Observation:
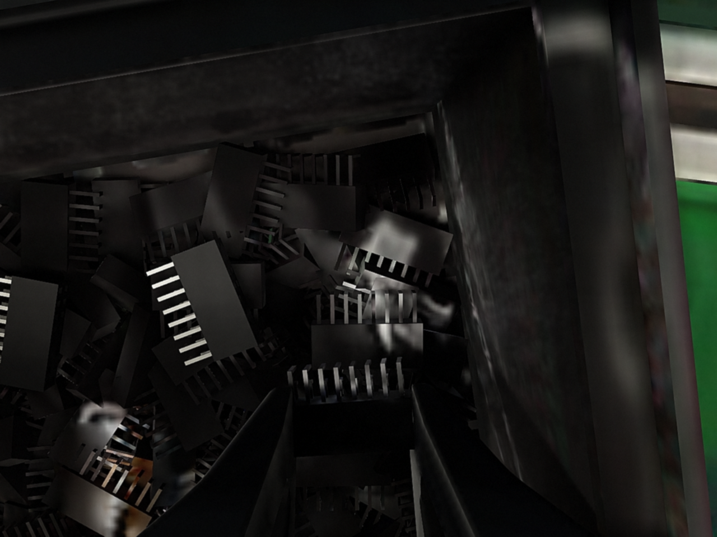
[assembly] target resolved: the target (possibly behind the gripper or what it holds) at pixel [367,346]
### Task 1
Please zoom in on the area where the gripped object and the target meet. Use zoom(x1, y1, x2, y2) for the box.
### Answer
zoom(200, 240, 460, 500)
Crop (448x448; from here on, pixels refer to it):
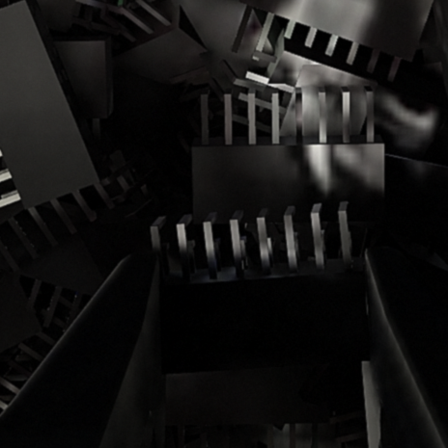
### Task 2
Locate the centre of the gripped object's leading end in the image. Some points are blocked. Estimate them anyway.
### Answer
(260, 279)
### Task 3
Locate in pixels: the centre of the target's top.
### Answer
(288, 184)
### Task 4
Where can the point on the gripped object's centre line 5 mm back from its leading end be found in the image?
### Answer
(253, 295)
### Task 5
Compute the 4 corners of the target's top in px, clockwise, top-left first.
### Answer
(191, 145), (385, 142), (385, 221), (193, 225)
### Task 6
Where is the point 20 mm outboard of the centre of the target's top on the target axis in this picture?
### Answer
(290, 236)
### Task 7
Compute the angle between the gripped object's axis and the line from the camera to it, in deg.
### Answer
18
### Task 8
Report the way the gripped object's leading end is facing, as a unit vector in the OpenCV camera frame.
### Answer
[0.11, -0.09, 0.99]
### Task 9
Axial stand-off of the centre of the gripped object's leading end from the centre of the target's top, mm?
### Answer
Unclear when looking along the axis: probably 10 to 24 mm. A look from the side would help.
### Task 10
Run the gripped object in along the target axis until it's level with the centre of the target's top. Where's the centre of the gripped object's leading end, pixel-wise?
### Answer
(261, 240)
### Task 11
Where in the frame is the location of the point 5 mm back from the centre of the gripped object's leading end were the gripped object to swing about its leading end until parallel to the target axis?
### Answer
(259, 296)
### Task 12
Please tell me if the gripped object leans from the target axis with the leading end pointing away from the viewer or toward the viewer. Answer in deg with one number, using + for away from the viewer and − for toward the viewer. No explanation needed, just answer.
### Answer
2
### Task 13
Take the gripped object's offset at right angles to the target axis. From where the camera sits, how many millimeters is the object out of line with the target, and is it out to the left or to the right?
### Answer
2.9 mm, to the left
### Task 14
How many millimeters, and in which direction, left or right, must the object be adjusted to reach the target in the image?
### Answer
2.9 mm, right
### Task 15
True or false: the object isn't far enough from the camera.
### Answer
False
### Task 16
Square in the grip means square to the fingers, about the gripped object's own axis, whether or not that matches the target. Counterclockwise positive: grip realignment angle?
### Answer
-5°
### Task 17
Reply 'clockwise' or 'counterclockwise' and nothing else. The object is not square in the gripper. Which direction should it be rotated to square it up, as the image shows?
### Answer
clockwise
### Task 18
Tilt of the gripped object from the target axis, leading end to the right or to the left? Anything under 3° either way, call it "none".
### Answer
Right
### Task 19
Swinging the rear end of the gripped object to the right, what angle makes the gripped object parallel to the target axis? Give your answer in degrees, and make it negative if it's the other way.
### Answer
6
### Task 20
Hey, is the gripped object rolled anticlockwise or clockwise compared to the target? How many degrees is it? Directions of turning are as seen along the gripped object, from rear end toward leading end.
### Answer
5° anticlockwise
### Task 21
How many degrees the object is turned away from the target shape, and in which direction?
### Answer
5° counterclockwise
